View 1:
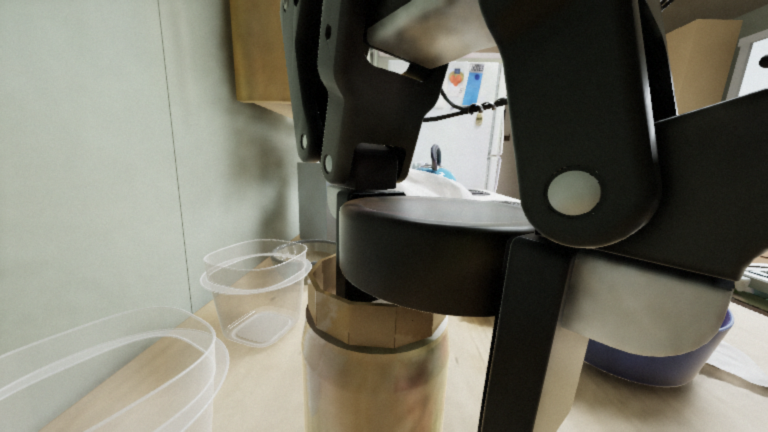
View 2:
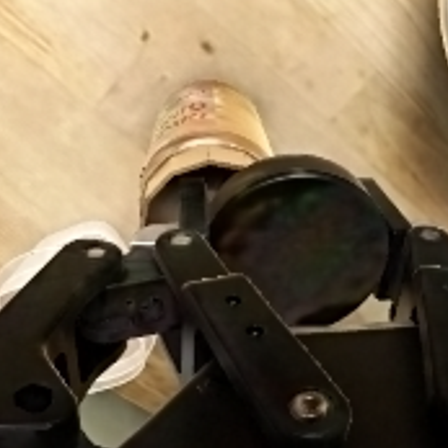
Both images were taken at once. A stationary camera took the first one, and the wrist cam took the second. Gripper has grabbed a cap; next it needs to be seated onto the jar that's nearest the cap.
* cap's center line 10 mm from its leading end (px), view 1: (440, 225)

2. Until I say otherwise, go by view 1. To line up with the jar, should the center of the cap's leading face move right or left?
left

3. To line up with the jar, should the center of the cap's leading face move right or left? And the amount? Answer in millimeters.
15.7 mm left
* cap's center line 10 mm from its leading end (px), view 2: (296, 253)
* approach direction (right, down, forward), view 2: [-0.01, -0.29, 0.96]

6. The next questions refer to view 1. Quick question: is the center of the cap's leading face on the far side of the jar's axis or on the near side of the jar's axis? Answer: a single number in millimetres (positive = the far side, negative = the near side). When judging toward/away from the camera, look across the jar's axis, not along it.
-13.2

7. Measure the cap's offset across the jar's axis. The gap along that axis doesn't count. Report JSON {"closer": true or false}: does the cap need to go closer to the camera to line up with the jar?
{"closer": false}
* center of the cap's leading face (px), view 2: (290, 234)
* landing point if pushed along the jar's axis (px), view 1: (435, 295)
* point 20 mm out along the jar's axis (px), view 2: (216, 265)
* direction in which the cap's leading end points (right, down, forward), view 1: [-0.02, 0.98, 0.19]
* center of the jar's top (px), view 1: (379, 270)
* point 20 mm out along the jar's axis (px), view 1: (381, 206)
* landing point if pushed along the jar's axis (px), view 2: (285, 220)
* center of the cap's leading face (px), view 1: (437, 264)
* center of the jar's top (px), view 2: (213, 228)

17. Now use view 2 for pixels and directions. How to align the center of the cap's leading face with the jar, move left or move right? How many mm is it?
20.4 mm left

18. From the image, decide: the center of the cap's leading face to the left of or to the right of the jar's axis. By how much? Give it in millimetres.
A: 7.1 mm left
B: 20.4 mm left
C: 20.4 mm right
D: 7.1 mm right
C
